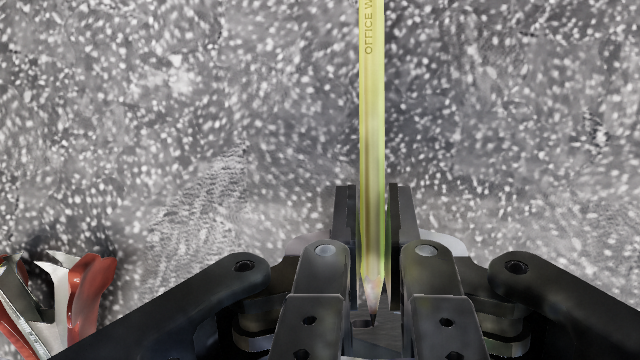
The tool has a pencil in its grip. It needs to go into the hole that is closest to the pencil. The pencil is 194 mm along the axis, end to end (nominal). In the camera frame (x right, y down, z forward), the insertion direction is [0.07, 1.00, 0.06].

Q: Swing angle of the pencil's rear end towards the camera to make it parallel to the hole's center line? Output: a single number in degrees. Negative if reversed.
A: 0

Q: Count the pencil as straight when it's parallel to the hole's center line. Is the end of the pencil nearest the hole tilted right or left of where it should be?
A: left

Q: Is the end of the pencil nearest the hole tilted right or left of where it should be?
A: left
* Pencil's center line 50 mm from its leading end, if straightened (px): [362, 171]
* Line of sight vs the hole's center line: 70 deg

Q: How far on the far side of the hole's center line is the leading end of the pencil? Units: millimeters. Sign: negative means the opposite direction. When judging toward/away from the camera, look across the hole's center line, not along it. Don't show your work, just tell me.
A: -3.3
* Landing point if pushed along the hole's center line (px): [373, 326]
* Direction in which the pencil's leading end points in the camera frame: [0.01, 1.00, 0.07]

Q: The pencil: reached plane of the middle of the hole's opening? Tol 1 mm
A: Yes
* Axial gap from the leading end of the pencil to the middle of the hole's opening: 0.1 mm
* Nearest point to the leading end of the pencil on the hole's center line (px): [361, 323]
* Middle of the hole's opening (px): [361, 323]
